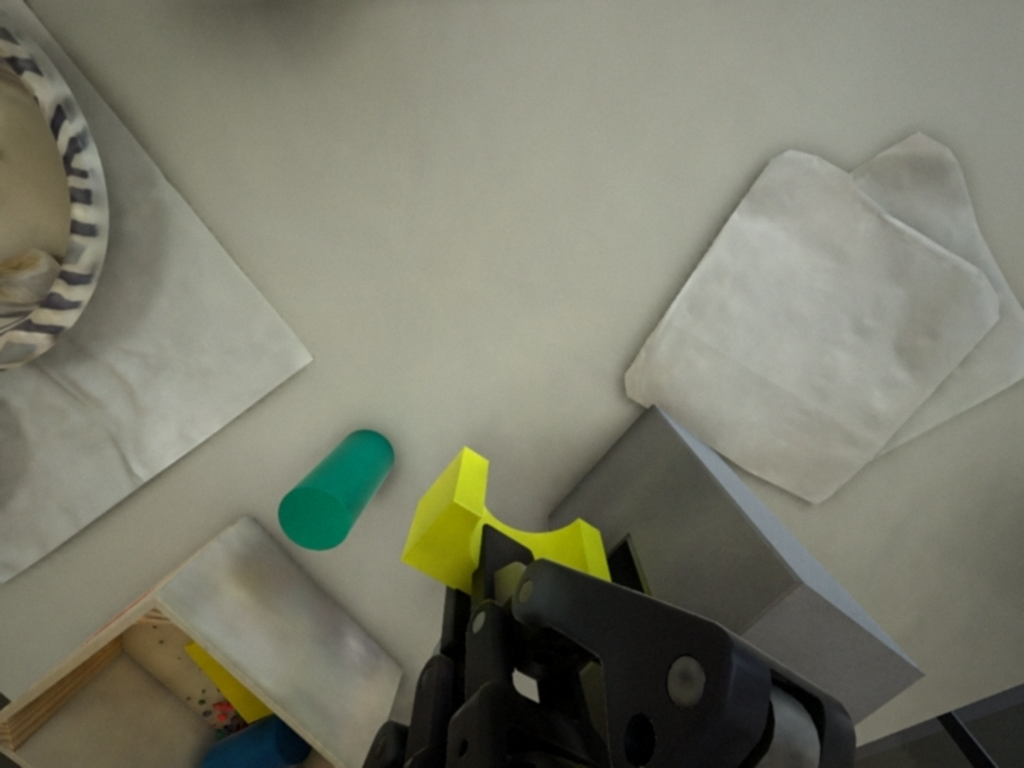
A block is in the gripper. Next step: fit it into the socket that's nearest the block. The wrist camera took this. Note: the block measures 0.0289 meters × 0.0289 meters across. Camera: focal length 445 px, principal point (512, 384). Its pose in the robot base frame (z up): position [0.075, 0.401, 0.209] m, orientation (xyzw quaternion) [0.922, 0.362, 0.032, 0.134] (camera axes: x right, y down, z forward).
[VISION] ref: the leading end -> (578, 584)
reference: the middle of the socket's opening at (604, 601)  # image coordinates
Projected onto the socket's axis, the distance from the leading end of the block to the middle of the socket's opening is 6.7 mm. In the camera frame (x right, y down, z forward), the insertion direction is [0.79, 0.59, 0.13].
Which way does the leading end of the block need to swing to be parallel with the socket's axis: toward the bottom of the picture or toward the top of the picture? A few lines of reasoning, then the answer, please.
Leading end at (578, 584)
50 mm back along its center line: (461, 515)
If it were straight, that would be at (464, 505)
The difference has a component of 10.1 px toward the bottom of the picture
At about 3.15 px/mm, that's 10.1 / 3.15 = 3.2 mm
Its rear end leans asin(3.2 / 50) = 4° that way, so its leading end points toward the top of the picture
Final answer: Down
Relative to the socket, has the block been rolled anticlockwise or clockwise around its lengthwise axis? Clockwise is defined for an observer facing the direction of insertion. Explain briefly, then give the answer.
Across its leading end, its midline runs from (552, 607) to (606, 559)
Matched to the socket, that would run from (553, 610) to (605, 557)
So it's rolled about 5° clockwise
Final answer: Clockwise
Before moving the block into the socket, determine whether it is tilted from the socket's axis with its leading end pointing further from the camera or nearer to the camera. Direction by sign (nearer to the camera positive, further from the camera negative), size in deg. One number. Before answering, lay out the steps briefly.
If it were straight, the block would be seen about 62° from end-on
It's seen about 57° from end-on
Its rear end leans 62 - 57 = 5° nearer to the camera, so its leading end points further from the camera
Final answer: -5
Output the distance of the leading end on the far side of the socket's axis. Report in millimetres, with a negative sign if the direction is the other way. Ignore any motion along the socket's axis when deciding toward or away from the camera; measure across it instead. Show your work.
Leading end at (578, 584), socket at (604, 601)
Gap along the axis ≈ 6.7 mm
Pushed straight in, it lands at (593, 594)
Its miss has a component of 12.8 px further from the camera
Scale that way ≈ 1.6 px/mm
Offset = 12.8 / 1.6 = 8.0 mm
Final answer: 8.0
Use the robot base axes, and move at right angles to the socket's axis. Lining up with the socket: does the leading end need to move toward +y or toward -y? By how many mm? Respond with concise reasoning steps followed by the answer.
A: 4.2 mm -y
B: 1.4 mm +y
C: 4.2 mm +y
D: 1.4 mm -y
Move toward the bottom of the picture ≈ -0.2 mm, along [0.08, -0.86, 0.50]
Move further from the camera ≈ -8.0 mm, along [0.04, -0.50, -0.87]
y: -0.2 × -0.86 + -8.0 × -0.5 = 4.2 mm
Final answer: C
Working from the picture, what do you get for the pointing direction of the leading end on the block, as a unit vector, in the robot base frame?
[0.99, 0.10, -0.11]
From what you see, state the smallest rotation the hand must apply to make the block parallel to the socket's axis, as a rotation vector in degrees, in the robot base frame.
[1, -6, -1]
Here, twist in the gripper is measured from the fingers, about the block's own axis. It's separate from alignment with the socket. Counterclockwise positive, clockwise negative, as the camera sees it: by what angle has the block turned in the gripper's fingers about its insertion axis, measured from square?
-7°
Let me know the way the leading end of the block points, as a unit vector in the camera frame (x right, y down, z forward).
[0.80, 0.55, 0.23]
